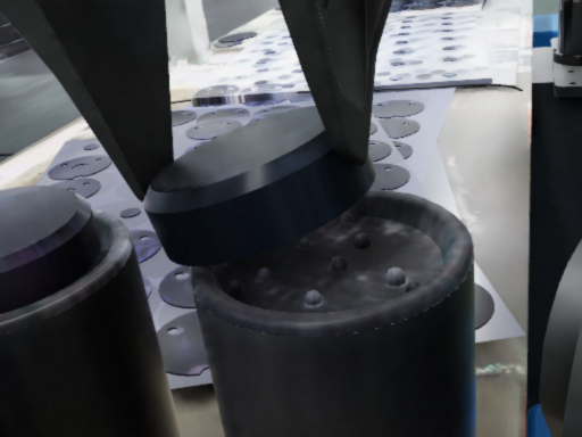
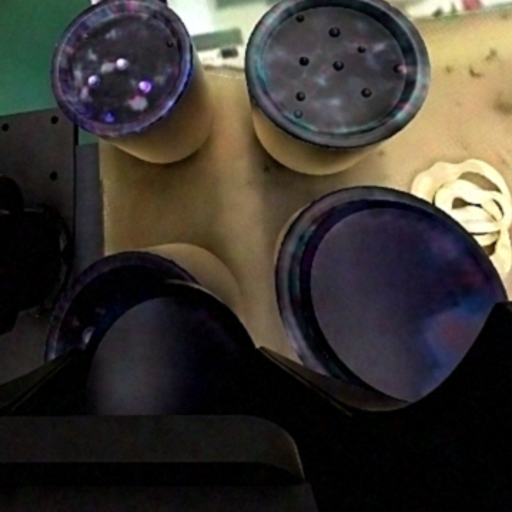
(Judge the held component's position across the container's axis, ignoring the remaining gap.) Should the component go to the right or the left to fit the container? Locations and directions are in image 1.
It should go to the right.
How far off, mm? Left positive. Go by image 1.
13.8 mm
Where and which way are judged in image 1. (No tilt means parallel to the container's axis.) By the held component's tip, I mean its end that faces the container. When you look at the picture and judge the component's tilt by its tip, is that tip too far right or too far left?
The tip is too far right.
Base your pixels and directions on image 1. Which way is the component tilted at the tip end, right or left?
Right
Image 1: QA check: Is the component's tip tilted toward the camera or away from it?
The tip is tilted 5° toward the camera.
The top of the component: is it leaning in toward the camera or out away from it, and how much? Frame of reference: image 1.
Out away from the camera, 5 degrees
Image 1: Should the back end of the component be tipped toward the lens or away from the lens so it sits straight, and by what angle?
Toward the lens, 5°
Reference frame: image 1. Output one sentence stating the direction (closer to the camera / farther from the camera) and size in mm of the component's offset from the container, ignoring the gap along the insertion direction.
The component is 8.3 mm farther from the camera.
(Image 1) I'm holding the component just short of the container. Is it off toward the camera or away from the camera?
It's off away from the camera.
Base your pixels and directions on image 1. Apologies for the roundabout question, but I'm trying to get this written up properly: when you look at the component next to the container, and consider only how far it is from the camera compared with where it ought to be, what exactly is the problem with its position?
It's too far from the camera
